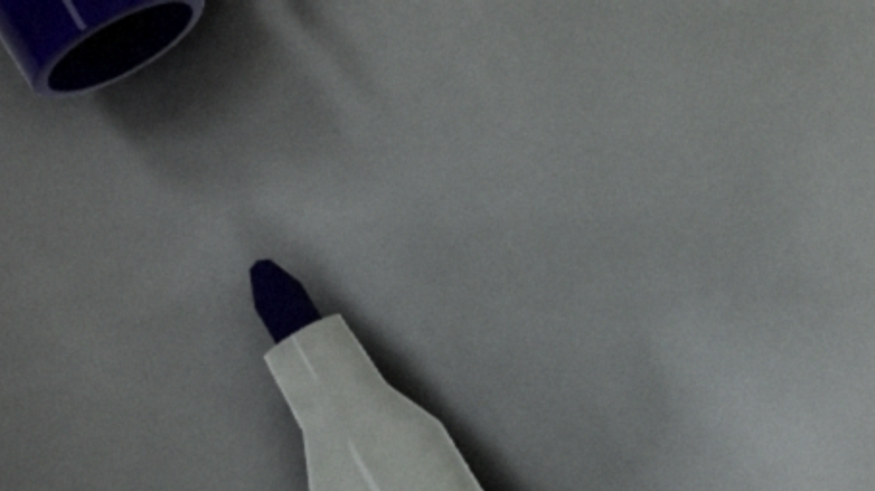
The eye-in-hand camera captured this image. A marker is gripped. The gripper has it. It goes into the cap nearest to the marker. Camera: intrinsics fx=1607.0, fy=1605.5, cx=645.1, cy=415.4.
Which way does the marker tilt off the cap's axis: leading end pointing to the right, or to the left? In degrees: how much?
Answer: right, 1 degree
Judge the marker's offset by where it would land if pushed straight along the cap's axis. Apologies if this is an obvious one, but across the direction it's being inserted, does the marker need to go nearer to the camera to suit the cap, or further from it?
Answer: nearer
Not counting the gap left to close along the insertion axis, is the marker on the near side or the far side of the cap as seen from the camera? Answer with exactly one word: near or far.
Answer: far
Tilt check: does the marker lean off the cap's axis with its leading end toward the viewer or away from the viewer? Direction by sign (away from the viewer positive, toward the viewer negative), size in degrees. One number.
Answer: 3
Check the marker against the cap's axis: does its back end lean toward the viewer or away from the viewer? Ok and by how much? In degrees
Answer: toward, 3 degrees
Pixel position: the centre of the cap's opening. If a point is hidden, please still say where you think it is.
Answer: [121, 47]
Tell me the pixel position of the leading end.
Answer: [256, 260]
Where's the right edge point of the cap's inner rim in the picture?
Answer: [192, 8]
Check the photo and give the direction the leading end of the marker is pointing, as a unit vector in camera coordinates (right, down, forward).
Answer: [-0.52, -0.86, 0.01]
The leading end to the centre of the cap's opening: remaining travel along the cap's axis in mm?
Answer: 20.2 mm
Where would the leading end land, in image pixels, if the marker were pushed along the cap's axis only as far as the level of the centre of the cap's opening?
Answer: [126, 53]
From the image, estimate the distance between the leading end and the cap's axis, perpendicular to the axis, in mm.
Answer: 2.1 mm
